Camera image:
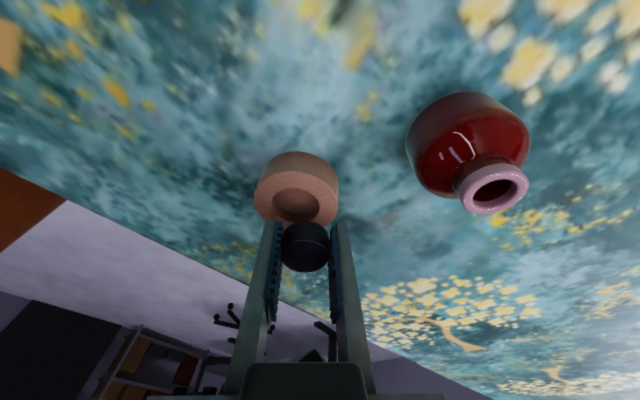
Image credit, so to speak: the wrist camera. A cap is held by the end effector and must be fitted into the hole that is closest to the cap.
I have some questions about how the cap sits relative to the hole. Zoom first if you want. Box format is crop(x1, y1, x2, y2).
crop(230, 170, 350, 290)
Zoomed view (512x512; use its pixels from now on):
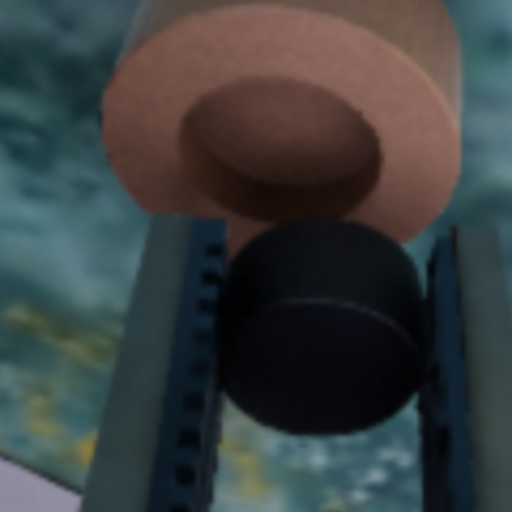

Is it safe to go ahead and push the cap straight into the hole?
Not yet. Tilt the cap's rear end 4° to the left and 8° further from the camera, pivoting on its leading end. Shift the cap 9 mm to the left and 5 mm nearer to the camera. Then slide it straight in.

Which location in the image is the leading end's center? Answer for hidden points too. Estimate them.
x=323, y=292

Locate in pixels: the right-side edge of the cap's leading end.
x=420, y=302

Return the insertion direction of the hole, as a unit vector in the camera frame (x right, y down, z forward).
[0.06, -0.67, 0.74]

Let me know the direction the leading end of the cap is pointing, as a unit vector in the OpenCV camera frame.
[-0.03, -0.57, 0.82]

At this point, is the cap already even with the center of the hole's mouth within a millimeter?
No

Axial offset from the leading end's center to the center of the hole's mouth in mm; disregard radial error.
19 mm

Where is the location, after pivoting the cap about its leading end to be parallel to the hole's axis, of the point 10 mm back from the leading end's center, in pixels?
x=314, y=356

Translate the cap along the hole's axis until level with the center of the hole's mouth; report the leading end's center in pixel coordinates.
x=337, y=187
